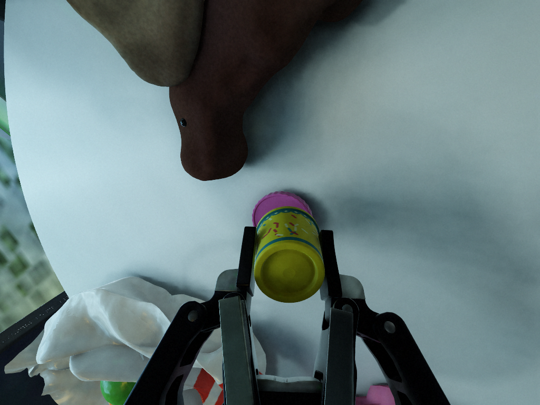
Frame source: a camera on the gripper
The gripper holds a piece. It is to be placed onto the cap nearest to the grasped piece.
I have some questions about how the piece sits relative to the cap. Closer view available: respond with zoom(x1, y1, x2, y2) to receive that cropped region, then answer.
zoom(220, 170, 360, 310)
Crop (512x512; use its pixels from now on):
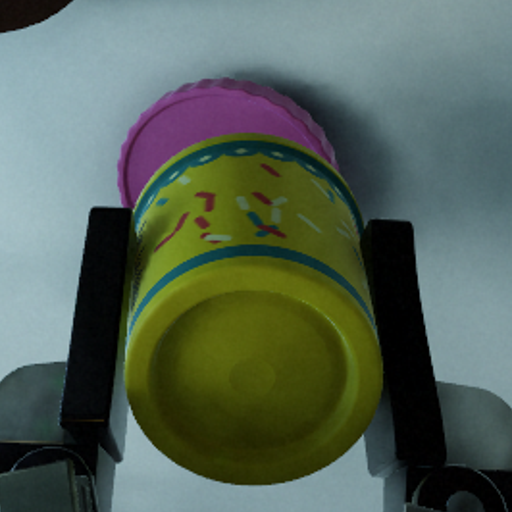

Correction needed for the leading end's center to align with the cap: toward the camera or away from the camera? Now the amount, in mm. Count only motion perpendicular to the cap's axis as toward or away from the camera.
away, 5.1 mm

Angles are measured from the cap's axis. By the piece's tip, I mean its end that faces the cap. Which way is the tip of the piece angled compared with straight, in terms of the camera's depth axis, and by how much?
Away from the camera, 12°

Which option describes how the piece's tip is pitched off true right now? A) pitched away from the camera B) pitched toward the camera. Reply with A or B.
A

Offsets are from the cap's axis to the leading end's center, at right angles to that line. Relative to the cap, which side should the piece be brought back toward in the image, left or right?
Left

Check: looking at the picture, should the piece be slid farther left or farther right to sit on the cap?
Farther left

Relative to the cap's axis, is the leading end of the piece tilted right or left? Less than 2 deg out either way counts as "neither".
left
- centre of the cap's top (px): (223, 190)
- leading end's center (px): (244, 241)
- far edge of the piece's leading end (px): (204, 336)
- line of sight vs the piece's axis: 25 deg
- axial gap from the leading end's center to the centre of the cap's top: 22.4 mm
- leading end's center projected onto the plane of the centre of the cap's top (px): (266, 189)
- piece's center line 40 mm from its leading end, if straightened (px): (190, 376)
